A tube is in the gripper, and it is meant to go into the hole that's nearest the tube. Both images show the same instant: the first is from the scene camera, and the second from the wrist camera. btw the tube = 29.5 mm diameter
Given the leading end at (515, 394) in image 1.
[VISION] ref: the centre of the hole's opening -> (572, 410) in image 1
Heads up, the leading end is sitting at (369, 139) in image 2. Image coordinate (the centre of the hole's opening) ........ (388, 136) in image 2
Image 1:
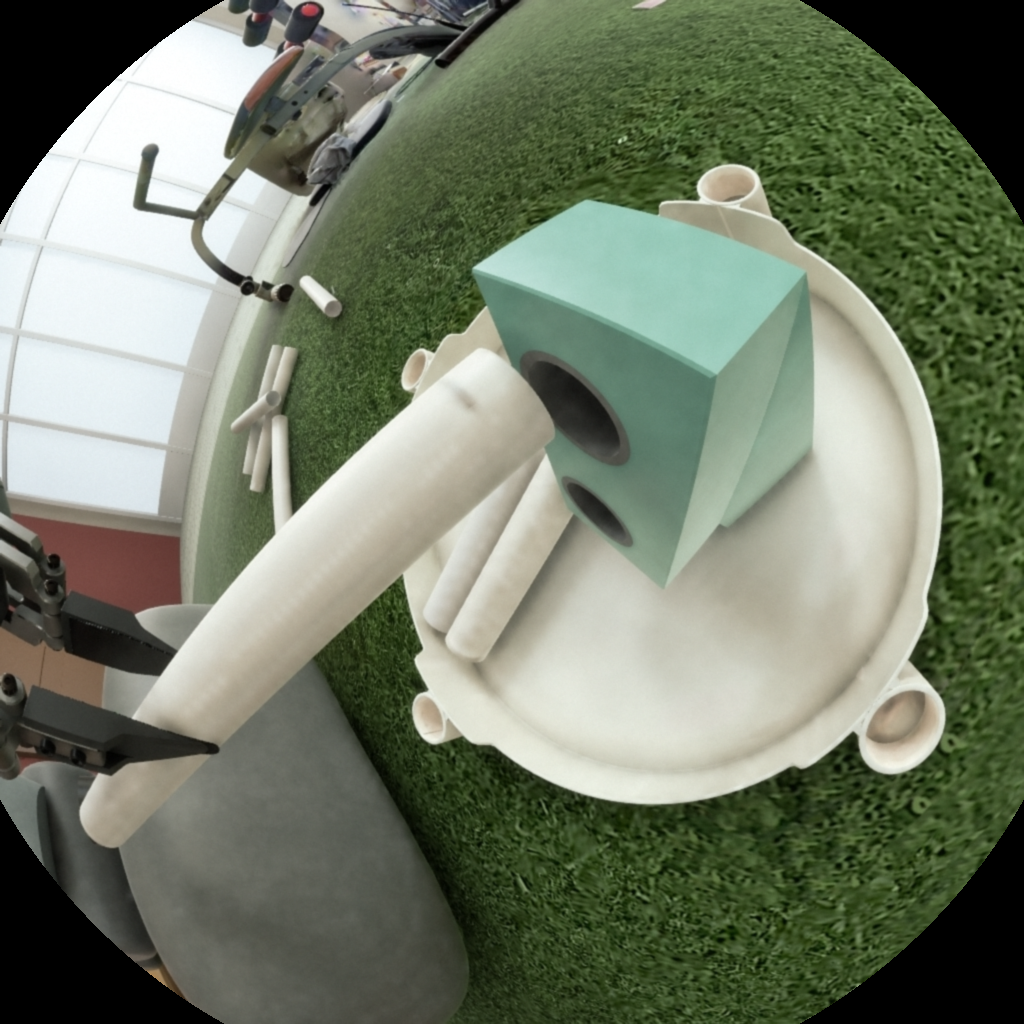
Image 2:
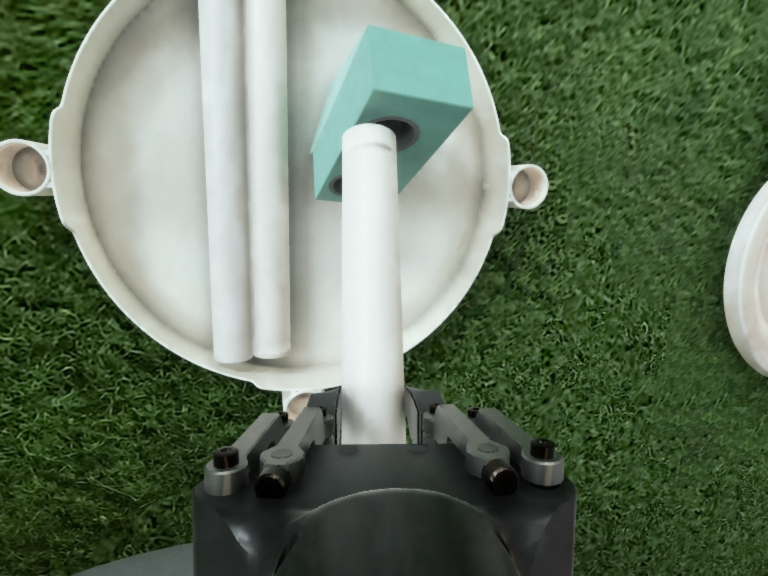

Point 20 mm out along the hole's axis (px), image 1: (513, 465)
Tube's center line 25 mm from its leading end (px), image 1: (439, 459)
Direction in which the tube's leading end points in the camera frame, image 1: [0.74, -0.67, 0.06]
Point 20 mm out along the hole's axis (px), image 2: (391, 167)
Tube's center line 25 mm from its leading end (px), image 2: (369, 180)
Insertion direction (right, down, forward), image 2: [-0.08, -0.96, 0.27]
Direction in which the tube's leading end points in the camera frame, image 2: [-0.02, -0.96, 0.27]
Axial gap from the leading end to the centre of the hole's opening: 6 mm
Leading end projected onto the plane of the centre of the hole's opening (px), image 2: (368, 129)
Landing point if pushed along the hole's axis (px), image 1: (532, 378)

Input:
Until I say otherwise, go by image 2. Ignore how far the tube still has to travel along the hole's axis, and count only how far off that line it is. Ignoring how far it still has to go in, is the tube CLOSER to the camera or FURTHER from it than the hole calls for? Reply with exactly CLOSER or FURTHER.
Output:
CLOSER

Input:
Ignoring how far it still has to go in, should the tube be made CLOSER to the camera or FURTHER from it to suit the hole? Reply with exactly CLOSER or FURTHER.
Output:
FURTHER

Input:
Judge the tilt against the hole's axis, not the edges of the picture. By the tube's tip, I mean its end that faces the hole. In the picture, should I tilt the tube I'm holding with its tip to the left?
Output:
Yes

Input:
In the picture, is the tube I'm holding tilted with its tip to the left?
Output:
No

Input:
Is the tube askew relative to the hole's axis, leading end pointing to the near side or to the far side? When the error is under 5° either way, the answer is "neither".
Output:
neither

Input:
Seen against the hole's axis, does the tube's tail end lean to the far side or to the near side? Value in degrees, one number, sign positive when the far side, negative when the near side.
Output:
0

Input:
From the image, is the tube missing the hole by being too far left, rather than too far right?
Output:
Yes

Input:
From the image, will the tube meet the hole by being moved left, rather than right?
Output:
No

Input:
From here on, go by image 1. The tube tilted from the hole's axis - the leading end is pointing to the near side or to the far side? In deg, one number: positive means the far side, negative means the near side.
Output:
-3
